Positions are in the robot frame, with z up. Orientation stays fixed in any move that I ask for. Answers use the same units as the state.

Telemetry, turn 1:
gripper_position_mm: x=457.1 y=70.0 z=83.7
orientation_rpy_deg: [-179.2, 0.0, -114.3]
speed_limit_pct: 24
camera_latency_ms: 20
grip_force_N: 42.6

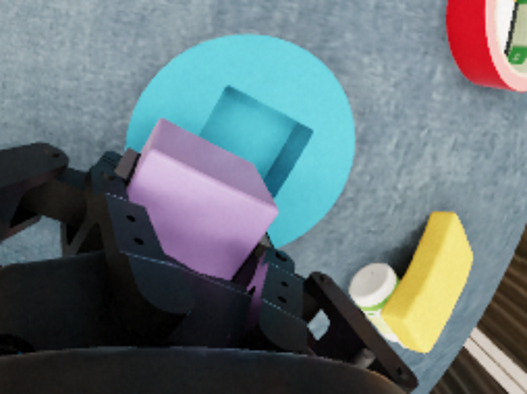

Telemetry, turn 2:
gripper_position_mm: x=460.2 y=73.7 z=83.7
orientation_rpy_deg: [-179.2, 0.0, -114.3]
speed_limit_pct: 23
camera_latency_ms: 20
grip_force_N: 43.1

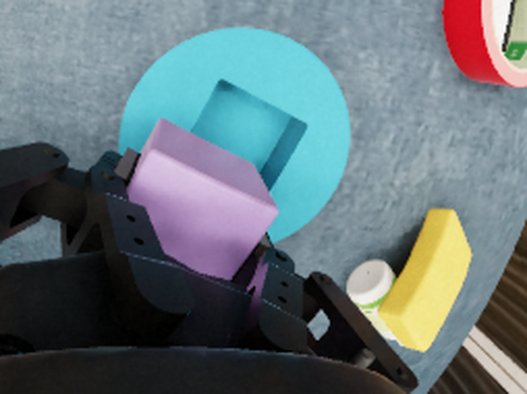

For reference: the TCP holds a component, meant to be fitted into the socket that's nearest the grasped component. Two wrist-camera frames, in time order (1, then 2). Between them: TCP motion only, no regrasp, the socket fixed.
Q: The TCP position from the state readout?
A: x=460.2 y=73.7 z=83.7
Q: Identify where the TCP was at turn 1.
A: x=457.1 y=70.0 z=83.7
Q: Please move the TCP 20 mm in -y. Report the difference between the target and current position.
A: x=0.0 y=-20.0 z=0.0
